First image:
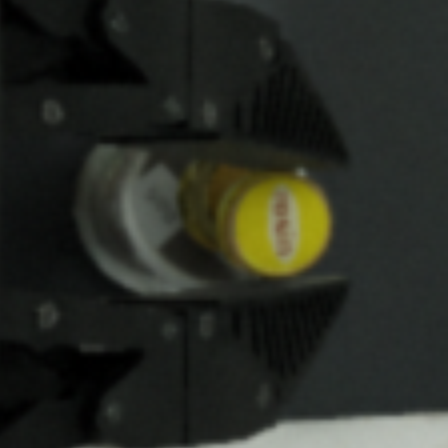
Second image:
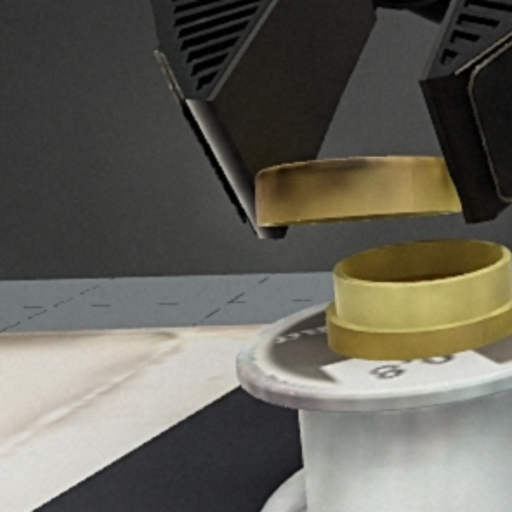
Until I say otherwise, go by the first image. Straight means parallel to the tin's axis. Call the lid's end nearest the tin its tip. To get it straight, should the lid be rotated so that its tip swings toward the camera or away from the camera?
Toward the camera

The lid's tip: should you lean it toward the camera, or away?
toward

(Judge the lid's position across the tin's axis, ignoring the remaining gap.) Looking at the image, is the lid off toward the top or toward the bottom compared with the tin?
It's off toward the bottom of the image.
